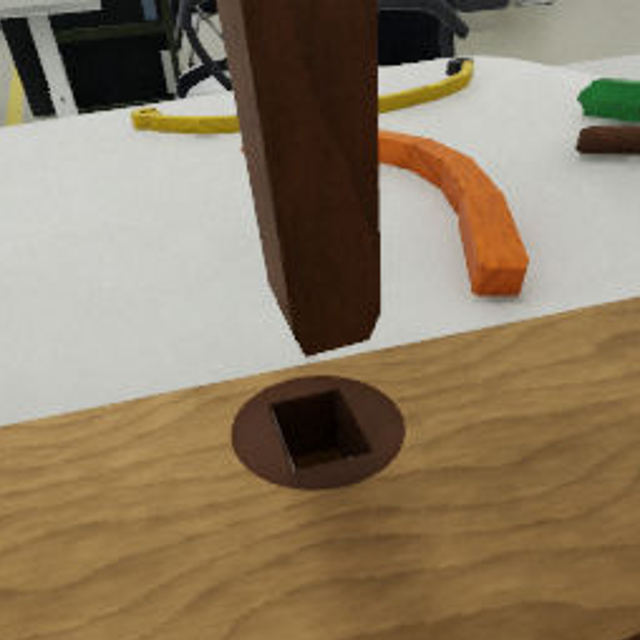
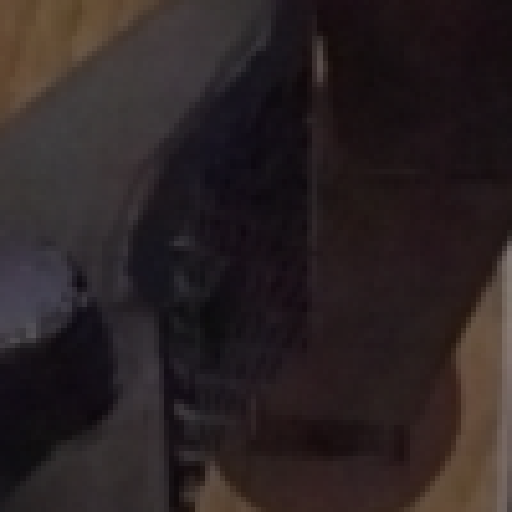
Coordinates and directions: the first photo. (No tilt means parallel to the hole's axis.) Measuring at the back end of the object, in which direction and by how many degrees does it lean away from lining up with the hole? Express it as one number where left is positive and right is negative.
+4.5°
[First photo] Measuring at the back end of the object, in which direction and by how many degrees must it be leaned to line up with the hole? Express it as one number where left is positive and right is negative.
-4.5°
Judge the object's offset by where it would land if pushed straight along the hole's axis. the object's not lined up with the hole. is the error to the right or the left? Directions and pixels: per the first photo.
to the right
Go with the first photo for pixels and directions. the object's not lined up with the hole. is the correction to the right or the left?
to the left
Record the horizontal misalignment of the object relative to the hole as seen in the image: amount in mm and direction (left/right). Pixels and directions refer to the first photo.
2 mm right
